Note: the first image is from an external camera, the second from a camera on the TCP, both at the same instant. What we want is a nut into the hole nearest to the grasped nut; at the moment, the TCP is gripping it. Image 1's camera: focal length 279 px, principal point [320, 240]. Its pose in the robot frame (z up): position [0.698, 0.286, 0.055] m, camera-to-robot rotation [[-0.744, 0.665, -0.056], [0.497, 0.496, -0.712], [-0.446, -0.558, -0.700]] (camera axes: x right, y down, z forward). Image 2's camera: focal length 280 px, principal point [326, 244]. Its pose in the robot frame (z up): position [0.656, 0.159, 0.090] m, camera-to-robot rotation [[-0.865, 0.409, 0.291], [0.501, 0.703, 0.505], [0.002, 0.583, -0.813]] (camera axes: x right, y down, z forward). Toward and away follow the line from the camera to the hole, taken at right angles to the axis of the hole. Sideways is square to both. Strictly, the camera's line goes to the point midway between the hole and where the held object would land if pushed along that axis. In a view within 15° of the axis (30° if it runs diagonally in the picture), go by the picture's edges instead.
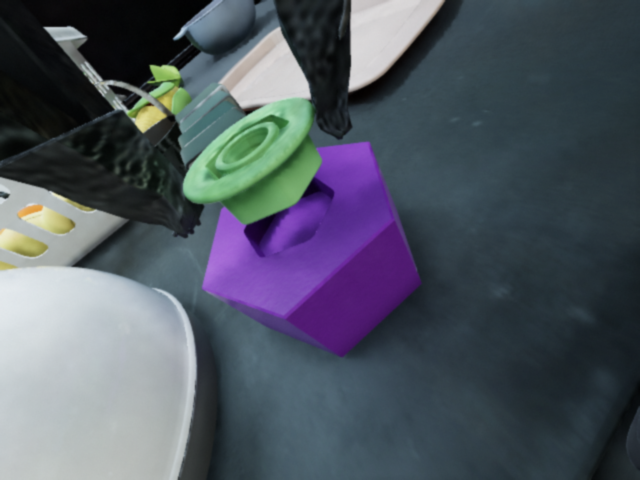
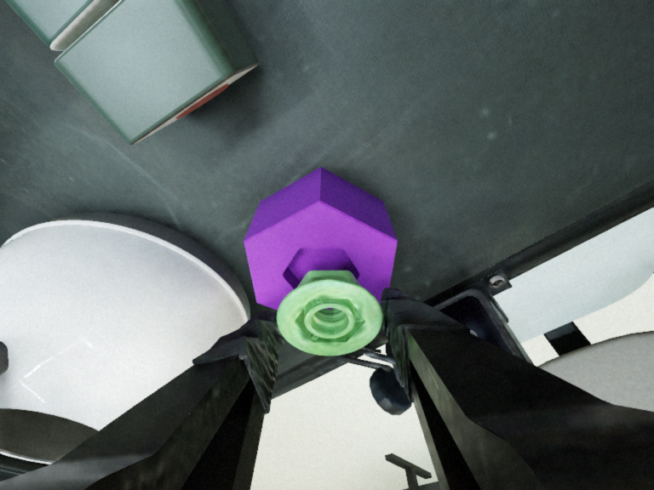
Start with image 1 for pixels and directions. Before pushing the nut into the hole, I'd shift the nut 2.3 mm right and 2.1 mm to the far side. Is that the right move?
No. That move goes the wrong way. Tilt the nut's rear end 2.8 degrees to the near side, pivoting on its leading end. Shift the nut 2.3 mm left and 2.1 mm to the far side. Then push it straight in.
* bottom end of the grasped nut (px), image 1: [275, 185]
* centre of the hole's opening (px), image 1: [286, 212]
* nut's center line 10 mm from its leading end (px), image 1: [251, 153]
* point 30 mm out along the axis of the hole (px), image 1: [210, 123]
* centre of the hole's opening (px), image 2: [321, 275]
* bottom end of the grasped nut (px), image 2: [329, 295]
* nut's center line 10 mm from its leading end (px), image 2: [329, 316]
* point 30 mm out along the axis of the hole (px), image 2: [319, 341]
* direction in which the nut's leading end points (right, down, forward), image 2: [-0.01, -0.53, 0.85]
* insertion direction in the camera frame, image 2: [0.00, -0.58, 0.81]
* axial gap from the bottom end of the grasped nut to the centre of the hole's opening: 10.3 mm
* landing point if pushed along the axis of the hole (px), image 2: [328, 276]
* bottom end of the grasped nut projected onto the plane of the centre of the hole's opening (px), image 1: [295, 210]
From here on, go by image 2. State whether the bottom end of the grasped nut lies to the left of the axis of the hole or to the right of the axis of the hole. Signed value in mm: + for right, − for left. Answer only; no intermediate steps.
+3.0
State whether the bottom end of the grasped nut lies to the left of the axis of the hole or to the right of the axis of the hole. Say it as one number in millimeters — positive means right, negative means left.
+3.0
